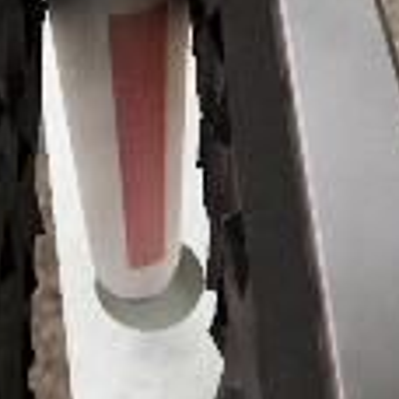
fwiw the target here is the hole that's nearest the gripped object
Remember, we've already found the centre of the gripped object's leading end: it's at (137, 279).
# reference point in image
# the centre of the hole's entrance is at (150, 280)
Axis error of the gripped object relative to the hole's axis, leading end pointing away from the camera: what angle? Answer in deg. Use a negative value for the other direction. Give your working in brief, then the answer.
If it were straight, the gripped object would be seen about 31° from end-on
It's seen about 17° from end-on
Its rear end leans 31 - 17 = 14° nearer to the camera, so its leading end points further from the camera
=> 14

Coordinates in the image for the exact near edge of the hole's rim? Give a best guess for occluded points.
(152, 331)

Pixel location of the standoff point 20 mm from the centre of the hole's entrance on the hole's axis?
(146, 189)

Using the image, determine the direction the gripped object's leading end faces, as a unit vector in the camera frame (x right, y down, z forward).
[-0.05, 0.52, 0.85]

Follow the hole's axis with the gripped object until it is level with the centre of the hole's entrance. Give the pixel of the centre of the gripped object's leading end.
(137, 283)

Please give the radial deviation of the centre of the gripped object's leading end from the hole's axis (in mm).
1.6 mm
